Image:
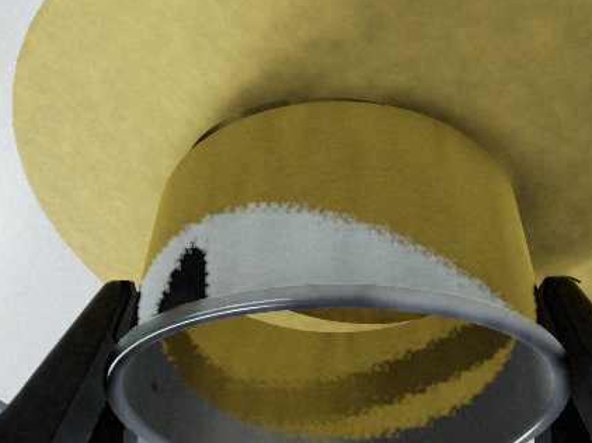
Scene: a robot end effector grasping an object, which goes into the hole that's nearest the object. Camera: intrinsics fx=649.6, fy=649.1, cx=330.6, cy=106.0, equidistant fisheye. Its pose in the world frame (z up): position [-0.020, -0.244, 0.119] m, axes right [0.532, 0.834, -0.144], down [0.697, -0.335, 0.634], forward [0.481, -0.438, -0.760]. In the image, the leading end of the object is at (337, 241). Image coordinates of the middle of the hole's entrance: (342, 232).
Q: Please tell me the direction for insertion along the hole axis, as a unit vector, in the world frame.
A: [0.00, 0.00, -1.00]

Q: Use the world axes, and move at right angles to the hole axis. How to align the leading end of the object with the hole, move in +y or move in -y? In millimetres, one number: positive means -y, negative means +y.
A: +1.9

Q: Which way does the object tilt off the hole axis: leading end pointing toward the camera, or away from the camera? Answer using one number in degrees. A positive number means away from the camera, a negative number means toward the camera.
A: +1

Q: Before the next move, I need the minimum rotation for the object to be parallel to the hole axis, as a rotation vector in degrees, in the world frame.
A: [7, -4, 0]

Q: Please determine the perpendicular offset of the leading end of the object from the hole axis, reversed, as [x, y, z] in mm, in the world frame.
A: [3.5, -1.9, 0.0]

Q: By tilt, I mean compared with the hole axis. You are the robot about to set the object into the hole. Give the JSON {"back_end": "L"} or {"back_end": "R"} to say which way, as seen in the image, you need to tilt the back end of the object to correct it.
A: {"back_end": "L"}

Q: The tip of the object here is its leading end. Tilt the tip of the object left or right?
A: Right

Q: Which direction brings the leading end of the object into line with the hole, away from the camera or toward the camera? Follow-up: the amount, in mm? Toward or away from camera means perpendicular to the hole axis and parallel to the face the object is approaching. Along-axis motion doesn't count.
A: away, 3.9 mm

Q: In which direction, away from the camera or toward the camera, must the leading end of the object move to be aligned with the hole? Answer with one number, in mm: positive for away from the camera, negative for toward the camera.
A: +3.9
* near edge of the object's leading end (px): (360, 102)
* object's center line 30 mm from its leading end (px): (338, 390)
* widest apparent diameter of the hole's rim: 345 px
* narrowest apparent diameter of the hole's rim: 222 px
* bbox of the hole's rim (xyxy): [175, 97, 517, 323]
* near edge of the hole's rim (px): (366, 100)
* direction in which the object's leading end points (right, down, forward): [0.00, -0.63, 0.77]
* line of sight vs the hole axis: 51 deg
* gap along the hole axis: 5.4 mm
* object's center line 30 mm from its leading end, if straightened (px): (310, 389)
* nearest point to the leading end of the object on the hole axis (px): (339, 254)
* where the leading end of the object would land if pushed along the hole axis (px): (341, 219)
